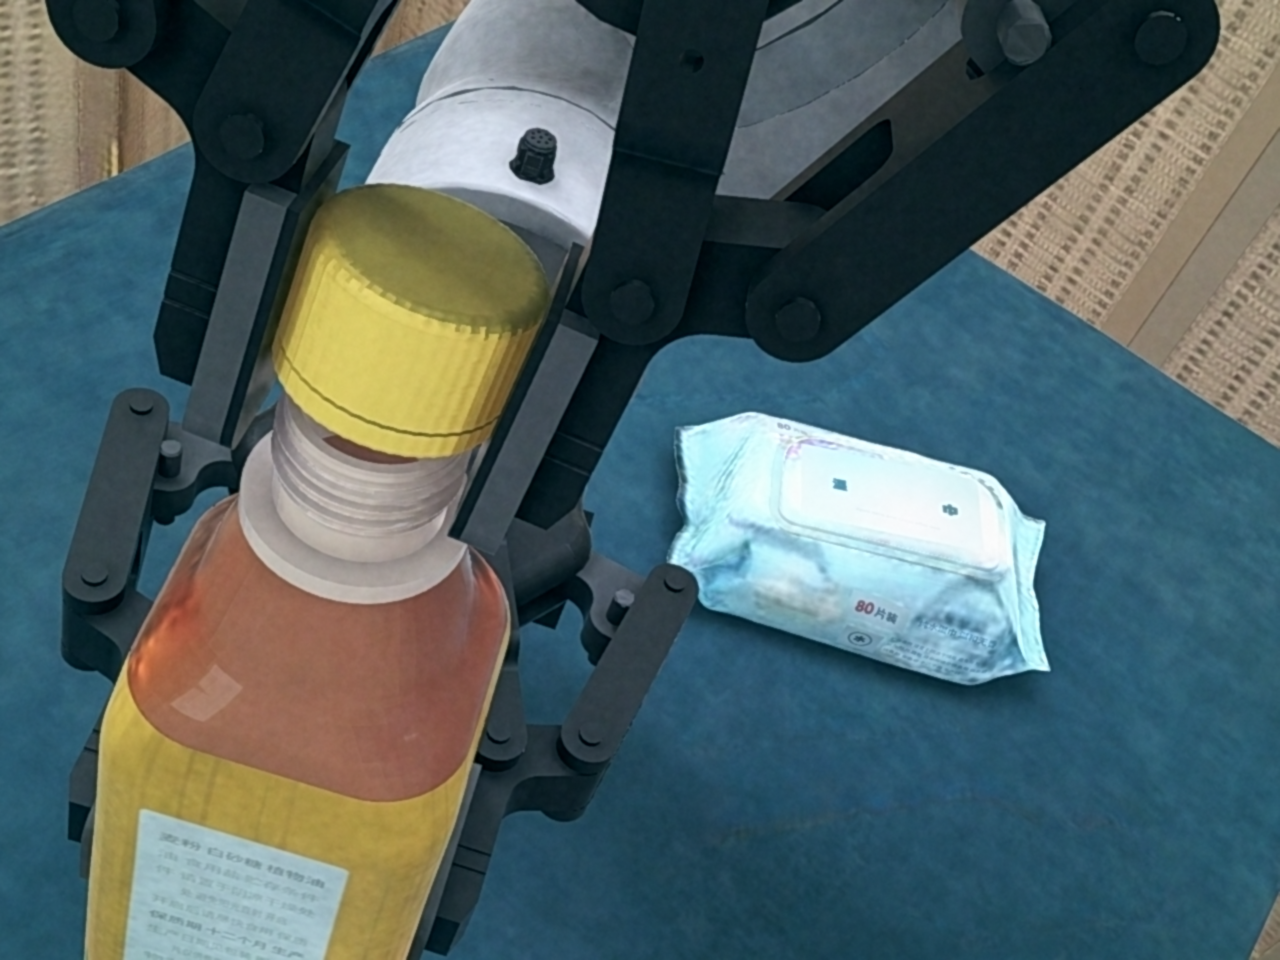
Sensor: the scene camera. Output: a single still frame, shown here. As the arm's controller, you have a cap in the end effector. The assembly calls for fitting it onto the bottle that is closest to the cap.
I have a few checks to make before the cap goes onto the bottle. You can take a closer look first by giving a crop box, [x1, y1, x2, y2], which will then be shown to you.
[180, 220, 540, 580]
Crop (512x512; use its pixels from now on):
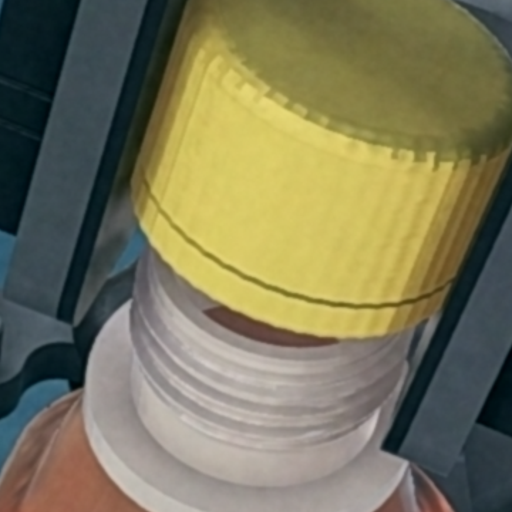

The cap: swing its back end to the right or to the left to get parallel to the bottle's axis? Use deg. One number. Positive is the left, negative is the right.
+6

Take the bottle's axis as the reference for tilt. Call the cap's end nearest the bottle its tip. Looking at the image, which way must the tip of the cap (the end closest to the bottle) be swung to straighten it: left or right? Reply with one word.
right

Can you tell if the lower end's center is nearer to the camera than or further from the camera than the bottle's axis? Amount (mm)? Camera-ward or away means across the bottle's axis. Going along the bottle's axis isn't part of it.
Nearer, 1.8 mm

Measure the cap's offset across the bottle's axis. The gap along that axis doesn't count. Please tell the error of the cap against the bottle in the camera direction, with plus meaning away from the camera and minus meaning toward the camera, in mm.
-1.8 mm

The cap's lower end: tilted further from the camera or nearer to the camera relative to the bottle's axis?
Nearer
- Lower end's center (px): [296, 228]
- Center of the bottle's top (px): [285, 261]
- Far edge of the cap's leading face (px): [313, 136]
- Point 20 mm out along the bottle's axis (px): [320, 105]
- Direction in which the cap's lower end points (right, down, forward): [-0.38, 0.72, 0.58]
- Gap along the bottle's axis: 6.4 mm
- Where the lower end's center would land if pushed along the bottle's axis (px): [285, 276]
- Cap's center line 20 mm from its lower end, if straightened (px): [332, 65]
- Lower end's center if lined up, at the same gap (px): [296, 214]
